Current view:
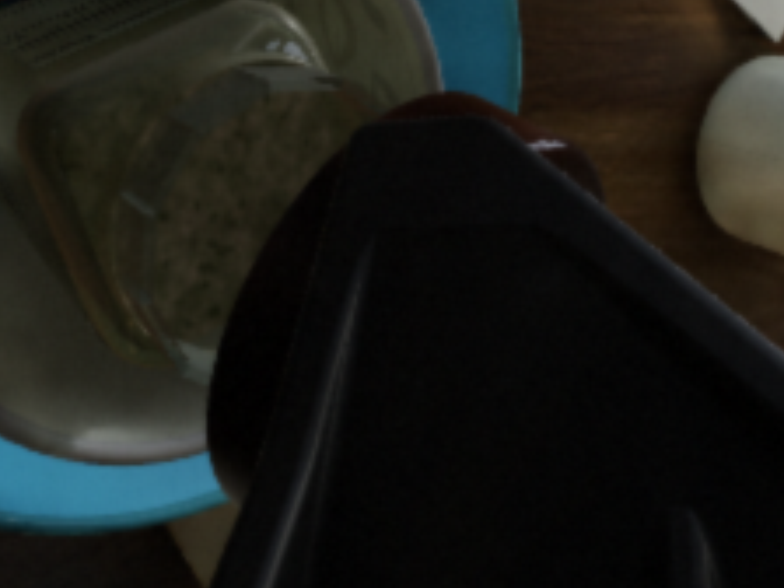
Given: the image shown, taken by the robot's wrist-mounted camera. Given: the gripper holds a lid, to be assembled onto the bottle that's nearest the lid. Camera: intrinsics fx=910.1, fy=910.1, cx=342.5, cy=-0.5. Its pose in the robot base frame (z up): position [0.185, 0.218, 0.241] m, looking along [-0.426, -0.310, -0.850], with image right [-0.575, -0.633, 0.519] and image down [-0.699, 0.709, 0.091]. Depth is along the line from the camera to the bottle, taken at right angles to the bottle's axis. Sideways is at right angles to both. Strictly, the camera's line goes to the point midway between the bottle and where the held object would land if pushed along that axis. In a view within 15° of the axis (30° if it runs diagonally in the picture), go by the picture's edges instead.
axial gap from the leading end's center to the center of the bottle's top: 1.91 cm
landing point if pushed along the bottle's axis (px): (293, 241)

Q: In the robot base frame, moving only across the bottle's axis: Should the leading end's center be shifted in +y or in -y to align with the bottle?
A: -y

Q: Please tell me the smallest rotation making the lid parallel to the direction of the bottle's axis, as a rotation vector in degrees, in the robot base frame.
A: [-2, 20, 0]

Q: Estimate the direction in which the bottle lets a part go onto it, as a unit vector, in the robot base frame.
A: [0.00, 0.00, -1.00]
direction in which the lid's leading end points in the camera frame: [-0.71, -0.29, 0.64]
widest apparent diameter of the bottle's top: 339 px
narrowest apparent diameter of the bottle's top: 272 px

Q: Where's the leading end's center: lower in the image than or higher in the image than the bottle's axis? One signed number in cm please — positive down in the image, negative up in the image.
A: +0.06
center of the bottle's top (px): (298, 238)
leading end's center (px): (384, 302)
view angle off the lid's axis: 61°

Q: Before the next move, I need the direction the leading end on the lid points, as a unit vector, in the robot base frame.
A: [0.34, 0.04, -0.94]

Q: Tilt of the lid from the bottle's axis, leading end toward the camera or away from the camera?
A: toward

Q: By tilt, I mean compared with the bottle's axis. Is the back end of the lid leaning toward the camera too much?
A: No

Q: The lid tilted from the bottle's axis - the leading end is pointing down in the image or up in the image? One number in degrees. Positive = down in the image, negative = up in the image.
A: -1
